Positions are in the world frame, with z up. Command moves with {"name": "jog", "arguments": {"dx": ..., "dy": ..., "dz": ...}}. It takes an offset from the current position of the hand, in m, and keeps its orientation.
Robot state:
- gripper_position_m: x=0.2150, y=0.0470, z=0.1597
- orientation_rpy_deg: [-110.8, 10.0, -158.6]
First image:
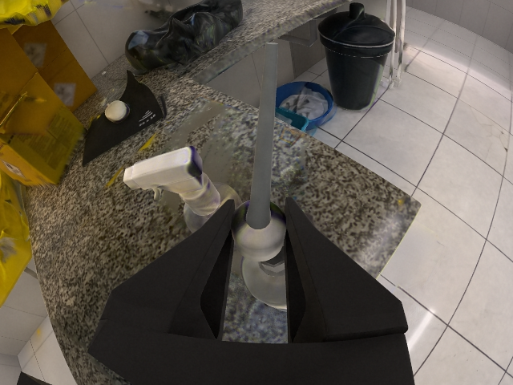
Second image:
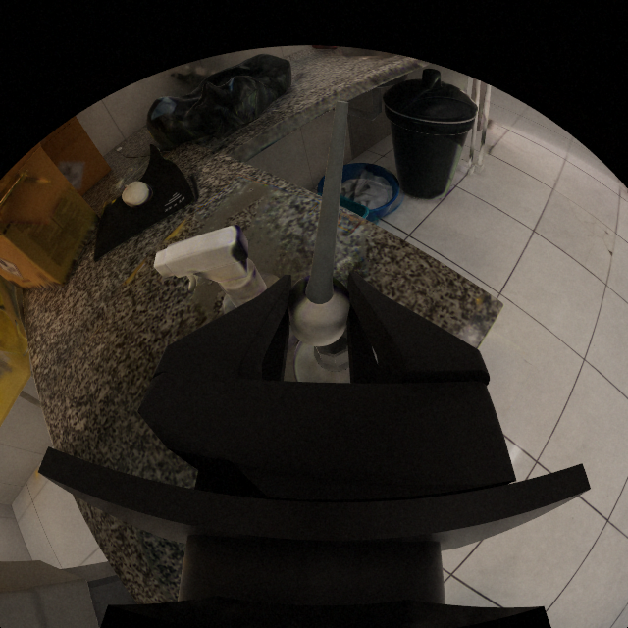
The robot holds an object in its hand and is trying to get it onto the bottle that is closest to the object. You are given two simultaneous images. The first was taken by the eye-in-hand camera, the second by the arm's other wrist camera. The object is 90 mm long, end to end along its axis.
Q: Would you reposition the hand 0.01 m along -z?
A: {"name": "jog", "arguments": {"dx": 0.0000, "dy": 0.0000, "dz": -0.0100}}
